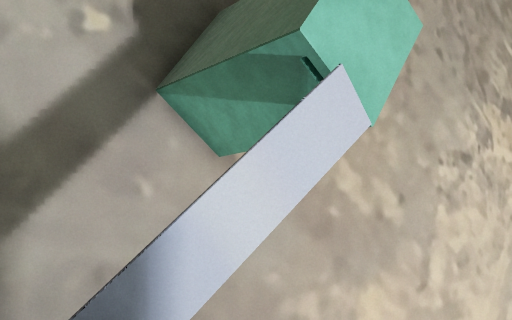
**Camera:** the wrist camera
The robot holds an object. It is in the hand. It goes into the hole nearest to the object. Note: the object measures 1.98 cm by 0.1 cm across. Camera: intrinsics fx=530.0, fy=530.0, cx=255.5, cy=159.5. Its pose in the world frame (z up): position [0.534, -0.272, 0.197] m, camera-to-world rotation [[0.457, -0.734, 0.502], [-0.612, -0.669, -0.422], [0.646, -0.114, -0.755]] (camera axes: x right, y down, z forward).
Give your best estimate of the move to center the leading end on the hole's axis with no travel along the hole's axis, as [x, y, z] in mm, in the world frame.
[0.0, 3.0, -11.4]
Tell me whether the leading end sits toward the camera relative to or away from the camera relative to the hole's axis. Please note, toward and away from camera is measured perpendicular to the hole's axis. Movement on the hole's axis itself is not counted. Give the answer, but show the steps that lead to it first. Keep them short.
Leading end at [355, 94], hole at [324, 85]
Gap along the axis ≈ 4.2 mm
Pushed straight in, it lands at [361, 84]
Its miss has a component of 18.9 px toward the camera
Scale that way ≈ 2.42 px/mm
Offset = 18.9 / 2.42 = 7.8 mm
=> Toward
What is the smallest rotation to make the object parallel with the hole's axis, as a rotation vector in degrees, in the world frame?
[0, 10, 9]
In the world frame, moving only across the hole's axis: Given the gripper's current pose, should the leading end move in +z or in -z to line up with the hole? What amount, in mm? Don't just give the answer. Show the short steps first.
Move right ≈ -8.8 mm, along [0.00, -0.83, 0.56]
Move away from the camera ≈ 7.8 mm, along [0.00, -0.56, -0.83]
z: -8.8 × 0.56 + 7.8 × -0.83 = -11.4 mm
=> -z, 11.4 mm
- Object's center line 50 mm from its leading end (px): [231, 219]
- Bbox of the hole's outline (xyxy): [299, 55, 348, 113]
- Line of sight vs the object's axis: 52°
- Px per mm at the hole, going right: 3.5
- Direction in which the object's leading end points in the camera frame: [0.65, -0.63, 0.43]
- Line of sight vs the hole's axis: 49°
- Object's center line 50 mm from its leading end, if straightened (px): [274, 245]
